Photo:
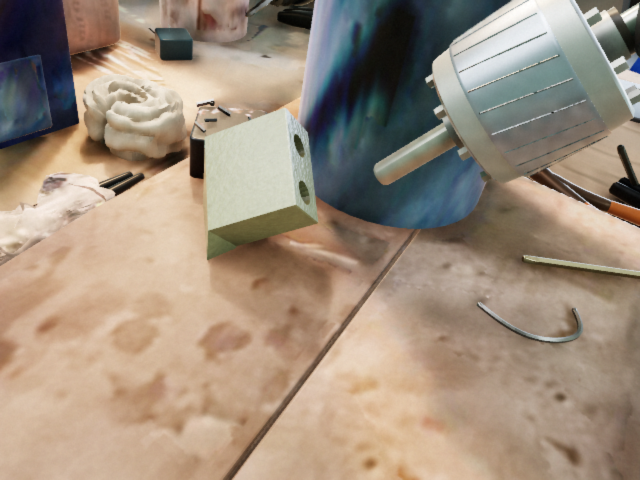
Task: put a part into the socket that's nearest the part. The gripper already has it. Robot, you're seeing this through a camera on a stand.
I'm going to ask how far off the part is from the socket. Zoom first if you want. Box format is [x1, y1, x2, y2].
[250, 60, 480, 290]
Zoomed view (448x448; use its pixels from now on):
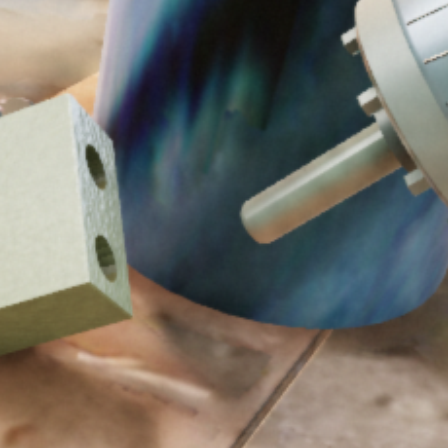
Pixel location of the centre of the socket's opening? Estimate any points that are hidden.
(106, 258)
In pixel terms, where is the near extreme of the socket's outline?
(97, 261)
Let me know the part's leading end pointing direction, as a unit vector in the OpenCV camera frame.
[-0.75, 0.42, 0.52]
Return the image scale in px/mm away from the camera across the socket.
1.9
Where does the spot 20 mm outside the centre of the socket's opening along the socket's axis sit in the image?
(208, 227)
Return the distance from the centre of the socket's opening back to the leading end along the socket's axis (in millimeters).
28 mm
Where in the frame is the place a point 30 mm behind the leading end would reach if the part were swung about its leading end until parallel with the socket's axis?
(430, 172)
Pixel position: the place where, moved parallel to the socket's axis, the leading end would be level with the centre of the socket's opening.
(102, 270)
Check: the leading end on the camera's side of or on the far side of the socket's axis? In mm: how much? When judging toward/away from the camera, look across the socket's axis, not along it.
camera's side, 4 mm
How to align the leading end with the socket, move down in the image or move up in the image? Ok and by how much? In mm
up, 2 mm
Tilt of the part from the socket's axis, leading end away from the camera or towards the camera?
away
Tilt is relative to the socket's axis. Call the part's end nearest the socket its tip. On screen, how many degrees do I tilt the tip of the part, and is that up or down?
13°, up
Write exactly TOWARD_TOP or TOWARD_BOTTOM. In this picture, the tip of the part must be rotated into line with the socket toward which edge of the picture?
TOWARD_TOP
